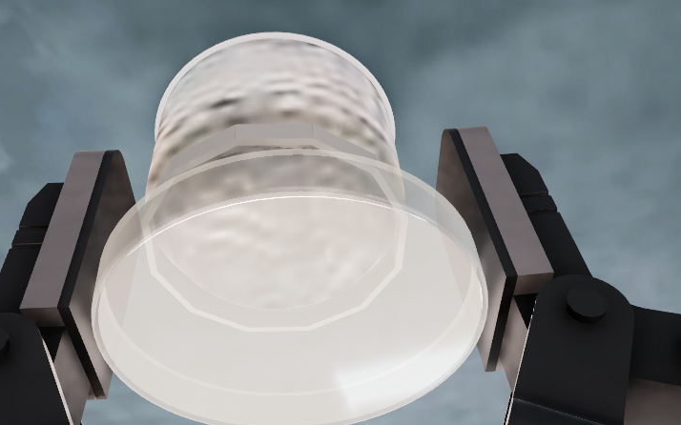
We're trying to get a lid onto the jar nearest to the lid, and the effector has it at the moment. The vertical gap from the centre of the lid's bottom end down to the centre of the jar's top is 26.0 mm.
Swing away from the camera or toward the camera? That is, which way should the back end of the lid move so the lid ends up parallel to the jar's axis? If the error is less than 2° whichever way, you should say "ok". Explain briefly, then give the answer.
If it were straight, the lid would be seen about 47° from end-on
It's seen about 50° from end-on
Its back end leans 50 - 47 = 3° away from the camera, so its leading end points toward the camera
Answer: toward
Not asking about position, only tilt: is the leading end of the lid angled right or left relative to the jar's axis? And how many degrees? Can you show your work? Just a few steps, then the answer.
Leading end at (291, 294)
10 mm back along its center line: (293, 347)
If it were straight, that would be at (292, 344)
The difference has a component of 1.5 px right
At about 6.81 px/mm, that's 1.5 / 6.81 = 0.2 mm
Its back end leans asin(0.2 / 10) = 1° that way, so its leading end points left
Answer: left, 1°
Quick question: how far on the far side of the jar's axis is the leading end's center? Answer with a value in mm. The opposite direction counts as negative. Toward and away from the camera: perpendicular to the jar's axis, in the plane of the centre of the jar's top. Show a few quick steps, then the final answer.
Leading end at (291, 294), jar at (276, 246)
Gap along the axis ≈ 26.0 mm
Pushed straight on, it lands at (288, 191)
Its miss has a component of 54.2 px toward the camera
Scale that way ≈ 3.99 px/mm
Offset = 54.2 / 3.99 = 13.6 mm
Answer: -13.6
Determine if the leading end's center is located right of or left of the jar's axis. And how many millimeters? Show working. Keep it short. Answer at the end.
Leading end at (291, 294), jar at (276, 246)
Gap along the axis ≈ 26.0 mm
Pushed straight on, it lands at (288, 191)
Its miss has a component of 13.0 px right
Scale that way ≈ 5.27 px/mm
Offset = 13.0 / 5.27 = 2.5 mm
Answer: right, 2.5 mm
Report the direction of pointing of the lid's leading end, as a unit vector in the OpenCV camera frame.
[-0.06, -0.71, 0.70]
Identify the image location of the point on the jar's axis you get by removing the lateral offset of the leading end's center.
(276, 350)
